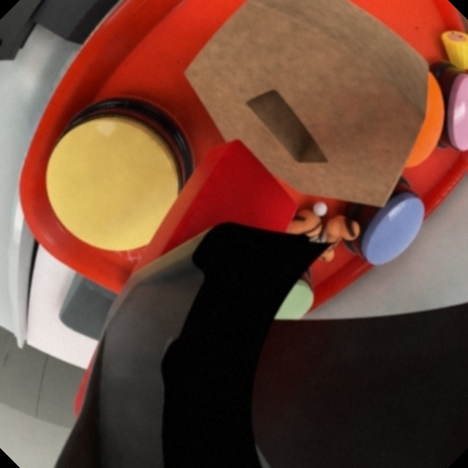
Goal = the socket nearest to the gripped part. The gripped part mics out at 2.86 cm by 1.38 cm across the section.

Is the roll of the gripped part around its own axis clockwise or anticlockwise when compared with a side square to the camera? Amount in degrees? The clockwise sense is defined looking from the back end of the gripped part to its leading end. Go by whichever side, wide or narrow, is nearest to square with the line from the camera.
Clockwise, 32°

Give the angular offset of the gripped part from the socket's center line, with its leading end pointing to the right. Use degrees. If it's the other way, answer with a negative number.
-4

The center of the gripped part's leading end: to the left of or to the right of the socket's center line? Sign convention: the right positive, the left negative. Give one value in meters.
0.0001

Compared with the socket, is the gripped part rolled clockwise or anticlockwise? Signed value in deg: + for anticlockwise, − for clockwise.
-1

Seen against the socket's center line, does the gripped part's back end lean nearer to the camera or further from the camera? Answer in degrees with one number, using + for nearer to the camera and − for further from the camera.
8

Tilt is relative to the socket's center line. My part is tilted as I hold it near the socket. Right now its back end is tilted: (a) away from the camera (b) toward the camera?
b
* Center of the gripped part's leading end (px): (257, 175)
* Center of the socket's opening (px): (288, 131)
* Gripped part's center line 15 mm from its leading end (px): (232, 218)
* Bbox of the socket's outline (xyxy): [244, 88, 329, 162]
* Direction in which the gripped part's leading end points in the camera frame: [0.48, -0.85, 0.21]
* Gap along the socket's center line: 0.0195 m
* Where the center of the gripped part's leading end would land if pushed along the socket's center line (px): (288, 130)
